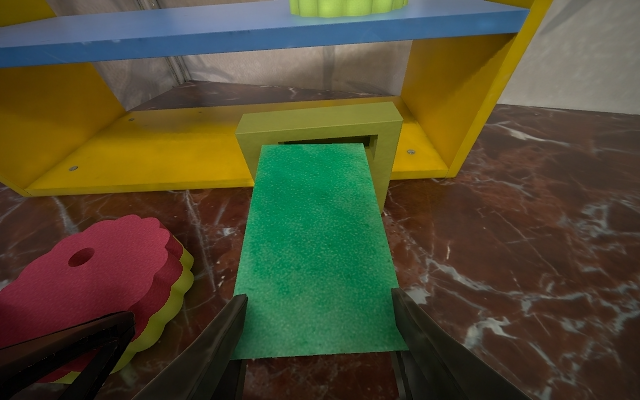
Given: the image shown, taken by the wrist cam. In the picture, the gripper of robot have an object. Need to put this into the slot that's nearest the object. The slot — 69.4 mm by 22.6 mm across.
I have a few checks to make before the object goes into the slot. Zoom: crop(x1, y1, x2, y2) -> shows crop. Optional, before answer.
crop(110, 30, 480, 400)
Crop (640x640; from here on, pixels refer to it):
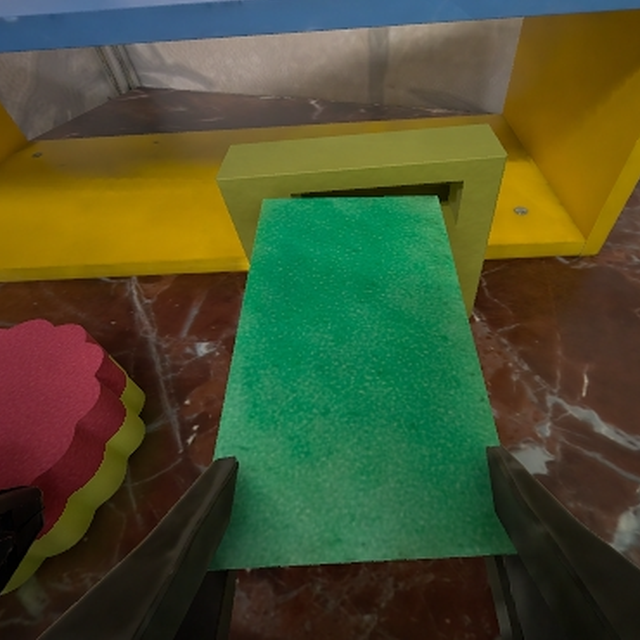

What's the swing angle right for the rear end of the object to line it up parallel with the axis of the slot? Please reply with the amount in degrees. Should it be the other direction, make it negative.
0

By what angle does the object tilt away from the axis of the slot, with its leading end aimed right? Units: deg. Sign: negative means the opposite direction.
0

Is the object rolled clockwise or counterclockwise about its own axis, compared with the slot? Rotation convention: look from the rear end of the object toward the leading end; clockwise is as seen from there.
Clockwise

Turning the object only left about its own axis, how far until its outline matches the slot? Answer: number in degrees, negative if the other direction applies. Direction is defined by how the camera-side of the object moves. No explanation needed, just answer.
4

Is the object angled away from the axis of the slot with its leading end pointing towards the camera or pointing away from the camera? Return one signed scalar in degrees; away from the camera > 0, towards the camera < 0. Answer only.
-6

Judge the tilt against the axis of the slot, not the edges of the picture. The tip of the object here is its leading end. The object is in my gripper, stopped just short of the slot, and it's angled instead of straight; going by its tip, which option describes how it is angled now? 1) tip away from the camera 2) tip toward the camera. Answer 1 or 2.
2
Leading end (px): (351, 217)
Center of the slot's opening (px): (377, 210)
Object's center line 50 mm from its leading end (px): (355, 318)
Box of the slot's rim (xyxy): [290, 179, 463, 237]
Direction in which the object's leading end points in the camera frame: [-0.04, -0.80, 0.60]
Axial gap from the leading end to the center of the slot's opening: 4 mm
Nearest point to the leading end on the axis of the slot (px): (378, 215)
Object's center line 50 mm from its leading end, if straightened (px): (353, 309)
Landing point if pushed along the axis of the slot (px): (351, 212)
